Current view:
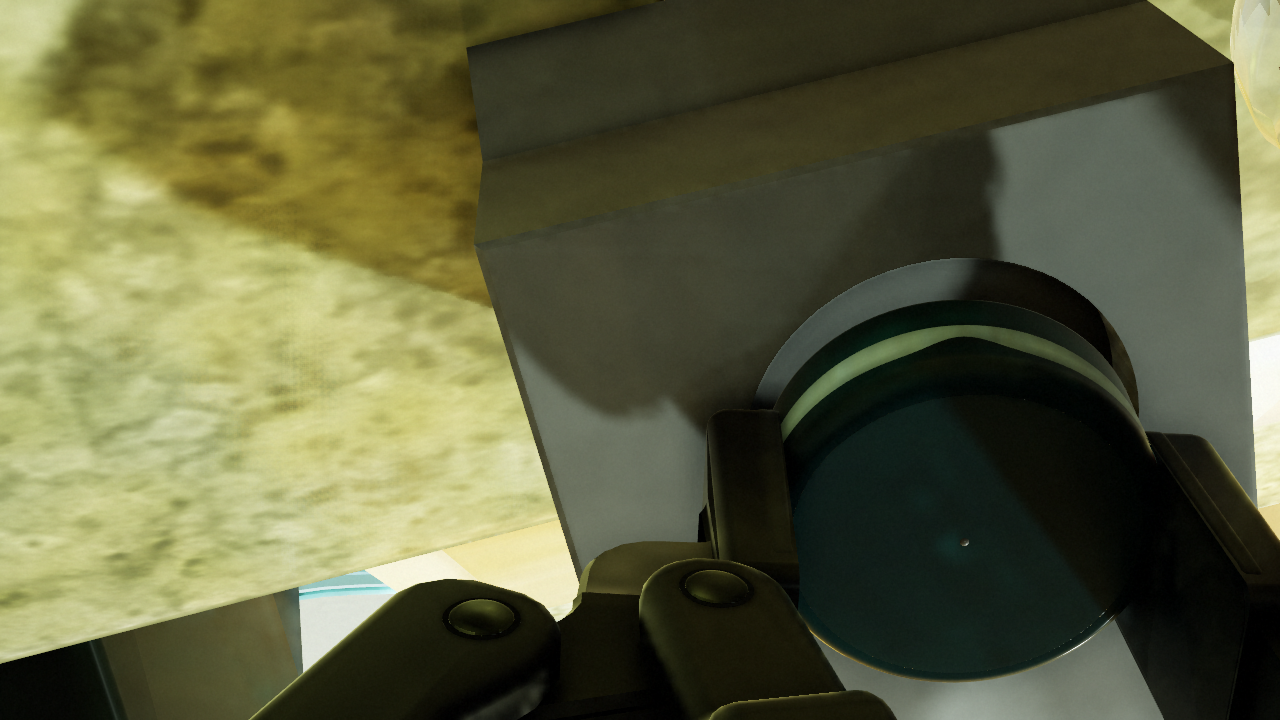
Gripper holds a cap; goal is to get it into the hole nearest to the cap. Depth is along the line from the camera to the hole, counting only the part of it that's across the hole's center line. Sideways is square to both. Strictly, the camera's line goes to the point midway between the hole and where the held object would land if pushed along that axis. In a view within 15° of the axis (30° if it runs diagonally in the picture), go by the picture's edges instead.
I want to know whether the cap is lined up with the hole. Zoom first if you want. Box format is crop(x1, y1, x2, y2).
crop(610, 50, 1280, 720)
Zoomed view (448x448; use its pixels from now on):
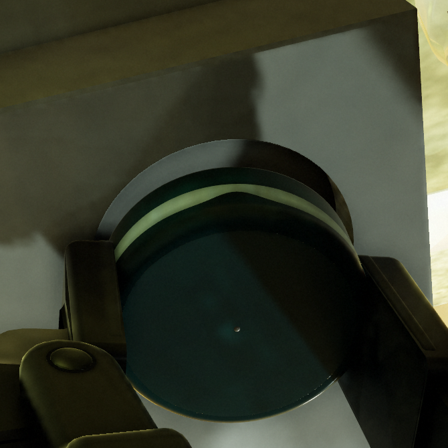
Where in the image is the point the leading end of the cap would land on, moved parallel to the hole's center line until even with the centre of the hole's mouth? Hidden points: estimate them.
[217, 258]
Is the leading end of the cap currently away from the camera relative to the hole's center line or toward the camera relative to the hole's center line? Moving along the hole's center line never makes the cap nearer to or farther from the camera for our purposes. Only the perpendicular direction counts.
toward
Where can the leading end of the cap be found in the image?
[224, 274]
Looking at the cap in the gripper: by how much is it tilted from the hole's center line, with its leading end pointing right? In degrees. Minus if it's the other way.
7
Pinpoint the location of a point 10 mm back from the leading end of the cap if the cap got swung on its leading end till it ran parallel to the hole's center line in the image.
[239, 307]
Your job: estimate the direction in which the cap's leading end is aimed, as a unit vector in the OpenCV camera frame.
[0.05, -0.51, 0.86]
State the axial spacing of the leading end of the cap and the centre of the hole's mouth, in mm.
5.1
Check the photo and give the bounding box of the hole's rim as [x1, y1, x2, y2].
[90, 139, 353, 367]
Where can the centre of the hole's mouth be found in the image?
[221, 260]
